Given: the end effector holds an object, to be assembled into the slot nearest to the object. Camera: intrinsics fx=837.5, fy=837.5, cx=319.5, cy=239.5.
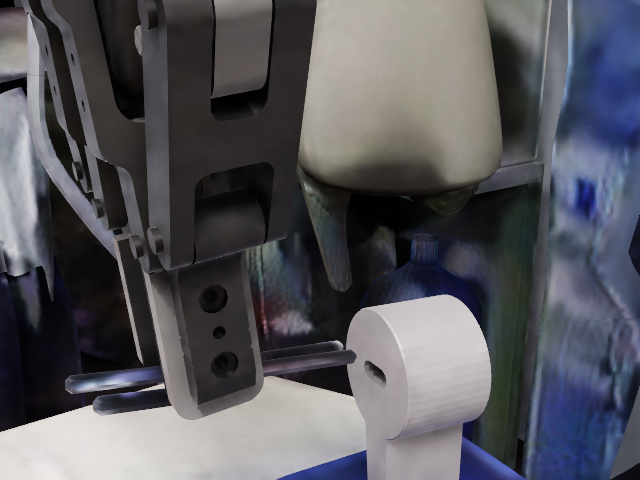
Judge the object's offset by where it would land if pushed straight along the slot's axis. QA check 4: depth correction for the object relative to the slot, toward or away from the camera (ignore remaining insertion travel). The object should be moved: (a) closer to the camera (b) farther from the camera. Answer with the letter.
b
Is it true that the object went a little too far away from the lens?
No
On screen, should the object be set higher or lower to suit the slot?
lower
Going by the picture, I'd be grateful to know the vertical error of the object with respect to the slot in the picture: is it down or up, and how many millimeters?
Up, 7.4 mm
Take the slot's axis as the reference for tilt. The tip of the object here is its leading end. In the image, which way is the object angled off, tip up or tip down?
Tip down
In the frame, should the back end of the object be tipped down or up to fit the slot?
down
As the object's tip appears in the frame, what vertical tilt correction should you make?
Tip tilted up
